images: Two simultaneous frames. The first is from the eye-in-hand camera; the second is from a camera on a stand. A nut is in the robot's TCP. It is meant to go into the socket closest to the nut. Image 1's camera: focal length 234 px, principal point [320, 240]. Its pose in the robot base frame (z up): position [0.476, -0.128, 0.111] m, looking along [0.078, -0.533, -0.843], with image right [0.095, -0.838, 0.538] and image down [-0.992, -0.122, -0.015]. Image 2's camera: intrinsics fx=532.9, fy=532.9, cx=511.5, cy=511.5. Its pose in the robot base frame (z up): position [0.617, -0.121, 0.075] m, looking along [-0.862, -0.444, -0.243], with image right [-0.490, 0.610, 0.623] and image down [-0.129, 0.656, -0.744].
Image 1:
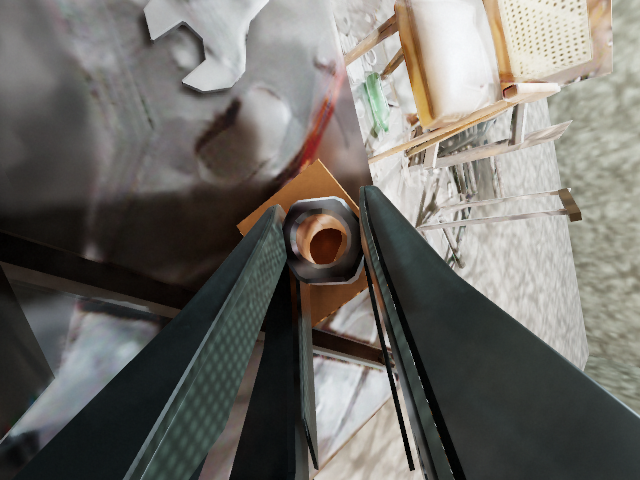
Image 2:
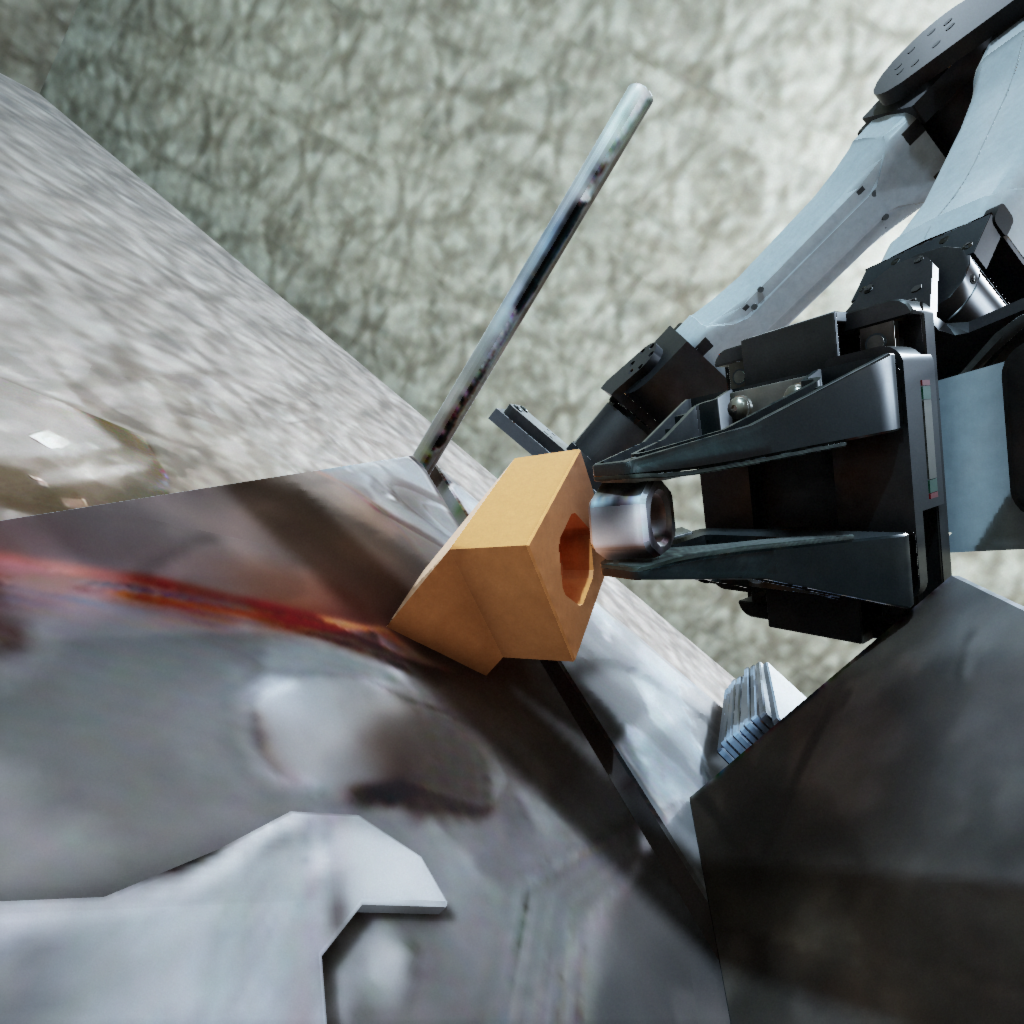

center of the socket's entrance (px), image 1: [305, 239]
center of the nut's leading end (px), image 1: [331, 249]
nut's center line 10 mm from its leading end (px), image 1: [324, 242]
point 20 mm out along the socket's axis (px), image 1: [285, 232]
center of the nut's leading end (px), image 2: [605, 520]
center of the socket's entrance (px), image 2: [577, 559]
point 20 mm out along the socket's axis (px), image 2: [651, 556]
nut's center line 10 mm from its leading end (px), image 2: [640, 518]
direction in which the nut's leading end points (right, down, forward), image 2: [-0.80, 0.07, 0.59]
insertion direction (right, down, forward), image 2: [-0.87, 0.08, 0.48]
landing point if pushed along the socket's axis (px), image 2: [580, 522]
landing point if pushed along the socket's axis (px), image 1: [334, 250]
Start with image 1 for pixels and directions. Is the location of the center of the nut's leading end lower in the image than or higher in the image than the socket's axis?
lower
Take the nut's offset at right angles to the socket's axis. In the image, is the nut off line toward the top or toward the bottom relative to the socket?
Toward the bottom
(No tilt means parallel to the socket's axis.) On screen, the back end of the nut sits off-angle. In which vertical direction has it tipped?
Up
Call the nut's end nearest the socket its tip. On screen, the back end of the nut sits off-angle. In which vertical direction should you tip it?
Down
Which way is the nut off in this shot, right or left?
It's off to the right.
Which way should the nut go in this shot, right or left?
It should go left.
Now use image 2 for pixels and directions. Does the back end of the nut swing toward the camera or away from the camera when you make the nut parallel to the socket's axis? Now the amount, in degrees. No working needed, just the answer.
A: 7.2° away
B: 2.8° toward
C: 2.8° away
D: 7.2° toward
A
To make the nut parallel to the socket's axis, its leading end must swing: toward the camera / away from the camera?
toward
